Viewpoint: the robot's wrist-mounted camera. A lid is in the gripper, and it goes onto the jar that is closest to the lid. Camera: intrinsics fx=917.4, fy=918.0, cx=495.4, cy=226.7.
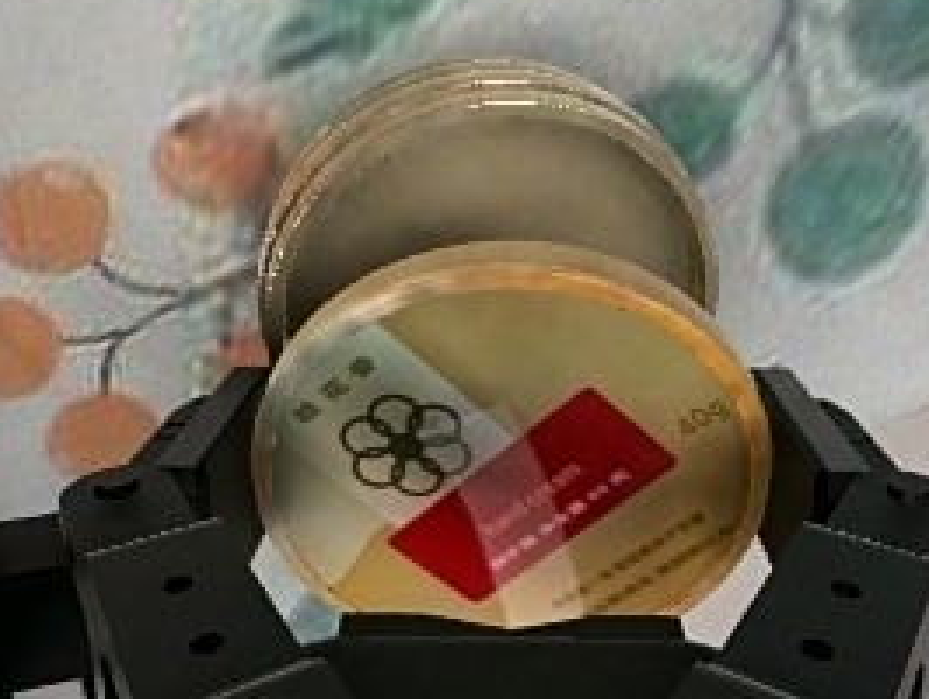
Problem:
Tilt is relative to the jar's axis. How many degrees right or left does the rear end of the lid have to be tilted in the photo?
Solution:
11° right.
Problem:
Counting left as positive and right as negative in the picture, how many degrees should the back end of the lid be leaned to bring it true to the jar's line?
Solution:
-11°
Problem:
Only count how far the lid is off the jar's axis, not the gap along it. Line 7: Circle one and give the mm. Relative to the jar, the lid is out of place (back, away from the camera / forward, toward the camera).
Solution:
Back, away from the camera, 14.6 mm
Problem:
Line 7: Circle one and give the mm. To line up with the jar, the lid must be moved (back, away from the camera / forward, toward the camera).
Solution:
Forward, toward the camera, 14.6 mm
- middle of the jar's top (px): (501, 321)
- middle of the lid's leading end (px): (510, 457)
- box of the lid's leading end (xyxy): [261, 239, 761, 627]
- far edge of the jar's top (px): (554, 486)
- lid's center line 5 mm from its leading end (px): (511, 481)
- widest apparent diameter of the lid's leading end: 502 px
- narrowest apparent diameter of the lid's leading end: 386 px
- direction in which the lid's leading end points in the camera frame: [0.01, -0.47, 0.88]
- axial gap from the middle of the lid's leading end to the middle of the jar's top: 13.4 mm
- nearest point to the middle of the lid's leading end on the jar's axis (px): (519, 371)
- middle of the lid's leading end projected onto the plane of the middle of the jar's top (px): (494, 403)
